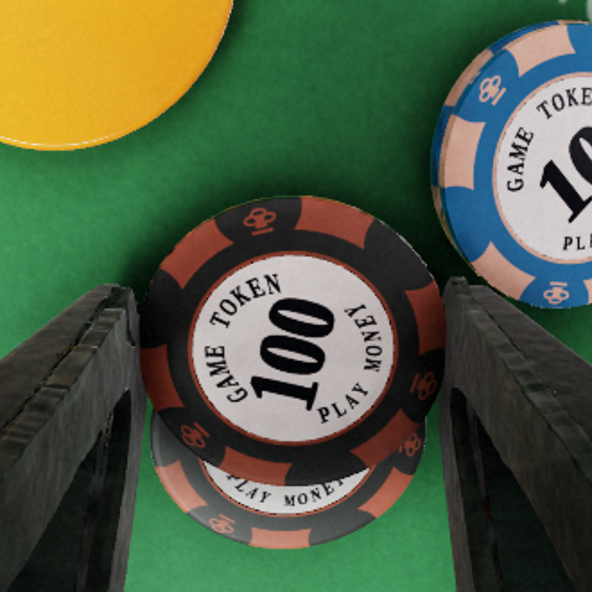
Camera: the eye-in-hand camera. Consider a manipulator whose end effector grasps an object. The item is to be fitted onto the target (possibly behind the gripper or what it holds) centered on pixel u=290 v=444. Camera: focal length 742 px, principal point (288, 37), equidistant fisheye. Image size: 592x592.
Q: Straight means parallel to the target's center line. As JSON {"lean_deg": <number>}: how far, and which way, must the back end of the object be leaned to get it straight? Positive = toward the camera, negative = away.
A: {"lean_deg": -6}
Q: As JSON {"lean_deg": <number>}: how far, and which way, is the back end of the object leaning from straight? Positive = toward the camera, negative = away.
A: {"lean_deg": 6}
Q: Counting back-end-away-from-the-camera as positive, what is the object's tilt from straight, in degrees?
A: -6 degrees
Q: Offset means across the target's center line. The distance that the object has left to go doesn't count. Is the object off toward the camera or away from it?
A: toward
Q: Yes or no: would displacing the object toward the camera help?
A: No
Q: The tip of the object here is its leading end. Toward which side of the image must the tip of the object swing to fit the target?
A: Left
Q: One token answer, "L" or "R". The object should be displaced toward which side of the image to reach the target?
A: L
